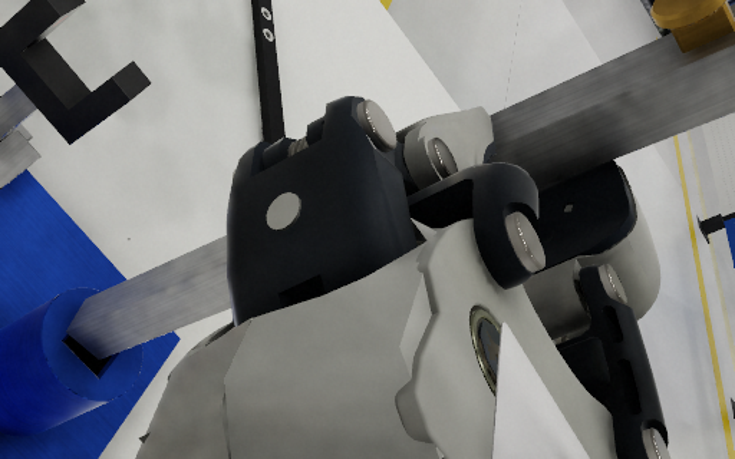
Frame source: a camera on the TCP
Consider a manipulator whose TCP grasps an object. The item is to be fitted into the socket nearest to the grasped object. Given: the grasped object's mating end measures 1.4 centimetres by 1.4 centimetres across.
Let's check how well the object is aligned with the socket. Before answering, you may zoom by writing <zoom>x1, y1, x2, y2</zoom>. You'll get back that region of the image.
<zoom>0, 220, 210, 430</zoom>
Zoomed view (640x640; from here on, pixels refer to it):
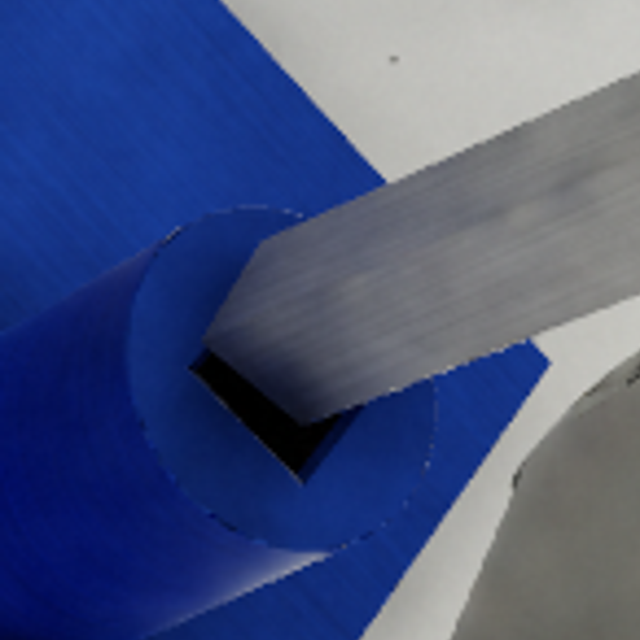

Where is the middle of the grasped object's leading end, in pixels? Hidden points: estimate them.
(280, 333)

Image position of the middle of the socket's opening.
(289, 374)

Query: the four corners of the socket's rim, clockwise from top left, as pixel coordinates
(278, 273), (378, 380), (301, 478), (194, 368)

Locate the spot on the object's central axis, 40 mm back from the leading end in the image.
(557, 218)

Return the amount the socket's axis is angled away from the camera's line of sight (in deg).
40°

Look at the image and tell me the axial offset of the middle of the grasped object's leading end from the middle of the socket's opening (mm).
1 mm

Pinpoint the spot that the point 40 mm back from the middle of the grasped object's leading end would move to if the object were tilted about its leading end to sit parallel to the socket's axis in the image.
(547, 191)

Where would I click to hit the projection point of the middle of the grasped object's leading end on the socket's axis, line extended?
(297, 370)

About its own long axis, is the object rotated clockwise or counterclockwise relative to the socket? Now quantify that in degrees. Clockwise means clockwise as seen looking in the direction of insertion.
counterclockwise, 9°

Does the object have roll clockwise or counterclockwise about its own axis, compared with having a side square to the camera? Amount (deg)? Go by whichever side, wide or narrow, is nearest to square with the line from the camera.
counterclockwise, 31°
